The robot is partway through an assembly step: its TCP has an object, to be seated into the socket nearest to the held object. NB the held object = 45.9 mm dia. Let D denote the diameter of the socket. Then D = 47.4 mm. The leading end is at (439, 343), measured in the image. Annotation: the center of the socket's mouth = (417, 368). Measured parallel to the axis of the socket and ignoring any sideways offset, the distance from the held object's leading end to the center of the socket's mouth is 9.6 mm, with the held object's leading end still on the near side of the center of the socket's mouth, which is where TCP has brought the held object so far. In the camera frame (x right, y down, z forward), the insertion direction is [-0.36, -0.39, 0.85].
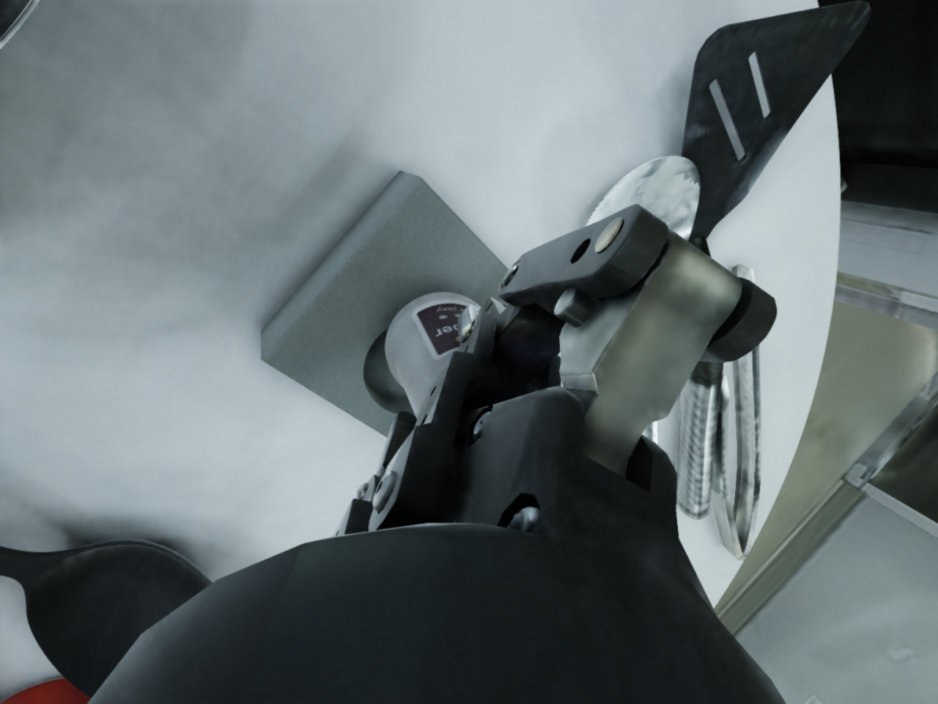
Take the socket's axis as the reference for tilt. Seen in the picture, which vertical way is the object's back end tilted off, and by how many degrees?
Down, 3°
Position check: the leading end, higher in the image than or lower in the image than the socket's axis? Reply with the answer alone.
higher
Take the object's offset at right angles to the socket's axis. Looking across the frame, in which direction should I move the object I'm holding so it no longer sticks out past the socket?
To the left.
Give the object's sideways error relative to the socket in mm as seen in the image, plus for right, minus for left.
+7.6 mm
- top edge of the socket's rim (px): (414, 317)
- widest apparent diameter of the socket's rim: 107 px
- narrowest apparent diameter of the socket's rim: 93 px
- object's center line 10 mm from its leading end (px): (445, 354)
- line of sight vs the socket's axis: 30 degrees
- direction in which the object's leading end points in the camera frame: [-0.26, -0.44, 0.86]
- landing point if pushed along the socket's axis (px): (432, 334)
